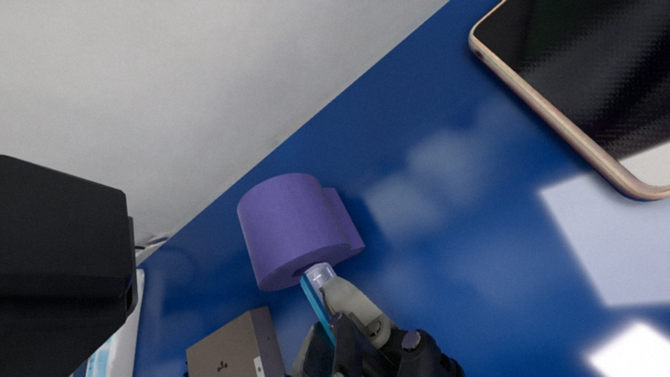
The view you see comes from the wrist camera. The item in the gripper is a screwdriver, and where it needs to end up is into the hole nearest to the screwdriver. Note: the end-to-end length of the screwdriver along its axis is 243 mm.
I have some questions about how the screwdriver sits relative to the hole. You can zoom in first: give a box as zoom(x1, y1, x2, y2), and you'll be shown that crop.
zoom(250, 210, 350, 310)
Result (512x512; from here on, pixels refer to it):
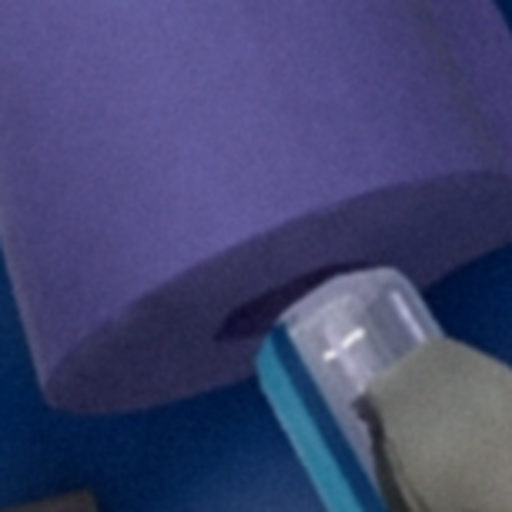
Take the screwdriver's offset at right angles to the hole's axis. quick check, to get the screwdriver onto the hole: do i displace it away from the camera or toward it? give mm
away from the camera, 10 mm
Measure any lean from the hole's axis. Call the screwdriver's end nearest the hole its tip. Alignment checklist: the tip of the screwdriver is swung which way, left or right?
left
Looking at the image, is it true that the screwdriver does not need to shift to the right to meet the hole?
Yes
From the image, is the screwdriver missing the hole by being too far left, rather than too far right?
No
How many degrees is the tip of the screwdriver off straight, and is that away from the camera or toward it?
3°, away from the camera
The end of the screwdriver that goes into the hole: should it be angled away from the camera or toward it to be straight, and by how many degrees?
Toward the camera, 3°
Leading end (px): x=318, y=302
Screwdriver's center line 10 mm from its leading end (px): x=356, y=367
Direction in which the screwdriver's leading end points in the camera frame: [-0.54, -0.70, 0.46]
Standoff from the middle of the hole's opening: 4 mm
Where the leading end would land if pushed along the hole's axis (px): x=308, y=276
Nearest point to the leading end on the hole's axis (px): x=305, y=326
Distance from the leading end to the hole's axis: 10 mm
